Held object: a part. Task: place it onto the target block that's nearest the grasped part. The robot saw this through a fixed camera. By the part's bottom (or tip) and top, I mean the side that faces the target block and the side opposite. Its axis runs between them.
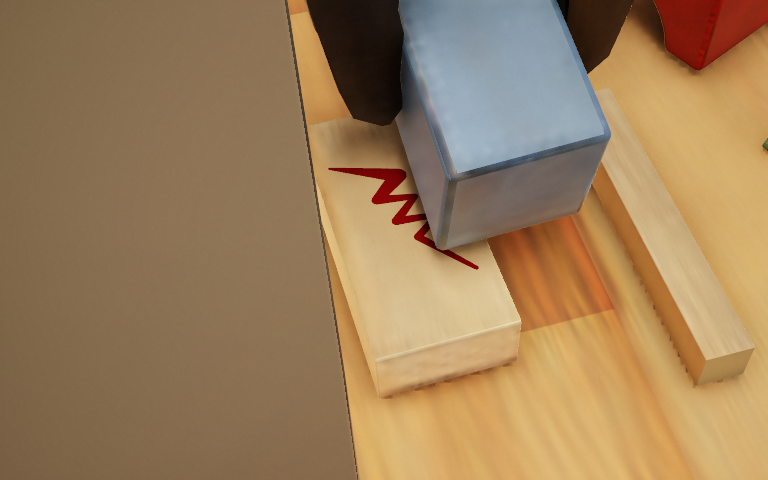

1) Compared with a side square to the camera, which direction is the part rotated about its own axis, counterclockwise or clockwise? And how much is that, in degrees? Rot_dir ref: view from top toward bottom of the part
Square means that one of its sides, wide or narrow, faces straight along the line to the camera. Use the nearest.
counterclockwise, 28.5°
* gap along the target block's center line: 11 mm
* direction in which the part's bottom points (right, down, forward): [-0.04, 0.37, 0.93]
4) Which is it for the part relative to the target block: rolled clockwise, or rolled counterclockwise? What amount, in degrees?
clockwise, 0.1°
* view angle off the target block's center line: 37.0°
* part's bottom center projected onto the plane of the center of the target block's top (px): [461, 137]
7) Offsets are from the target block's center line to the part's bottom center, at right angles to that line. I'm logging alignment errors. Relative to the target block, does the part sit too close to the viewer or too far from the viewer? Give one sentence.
It sits too far from the viewer.
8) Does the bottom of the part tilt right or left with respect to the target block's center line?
left
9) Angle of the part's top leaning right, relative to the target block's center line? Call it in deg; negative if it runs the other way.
+4.6
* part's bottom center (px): [463, 102]
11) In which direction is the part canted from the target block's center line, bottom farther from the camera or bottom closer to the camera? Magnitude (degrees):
farther, 13.6°
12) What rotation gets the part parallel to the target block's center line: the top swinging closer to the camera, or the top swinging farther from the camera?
farther
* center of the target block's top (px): [402, 216]
